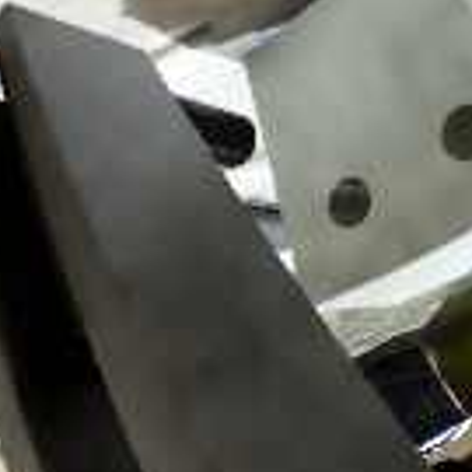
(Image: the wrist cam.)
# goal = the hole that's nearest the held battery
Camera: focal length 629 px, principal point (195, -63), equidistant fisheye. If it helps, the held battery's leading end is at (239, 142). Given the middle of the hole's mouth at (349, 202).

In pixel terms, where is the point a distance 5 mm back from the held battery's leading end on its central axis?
(220, 137)
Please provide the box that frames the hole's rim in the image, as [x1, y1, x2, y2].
[328, 177, 370, 228]
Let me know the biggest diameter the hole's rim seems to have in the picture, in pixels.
52 px
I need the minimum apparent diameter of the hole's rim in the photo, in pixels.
42 px
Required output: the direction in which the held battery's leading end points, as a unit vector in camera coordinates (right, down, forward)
[0.75, 0.40, 0.53]
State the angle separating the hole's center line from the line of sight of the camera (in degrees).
37°
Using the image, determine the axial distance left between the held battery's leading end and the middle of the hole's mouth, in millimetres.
31.3 mm
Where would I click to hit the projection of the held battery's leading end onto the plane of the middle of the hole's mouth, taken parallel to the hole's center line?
(340, 166)
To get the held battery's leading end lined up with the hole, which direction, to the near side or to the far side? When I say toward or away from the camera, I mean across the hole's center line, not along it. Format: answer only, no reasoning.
near side
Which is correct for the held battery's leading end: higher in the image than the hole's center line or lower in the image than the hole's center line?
higher
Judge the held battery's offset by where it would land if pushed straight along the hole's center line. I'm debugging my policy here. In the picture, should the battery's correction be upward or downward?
Downward
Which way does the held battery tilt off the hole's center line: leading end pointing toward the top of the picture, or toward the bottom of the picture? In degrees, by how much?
down, 1°
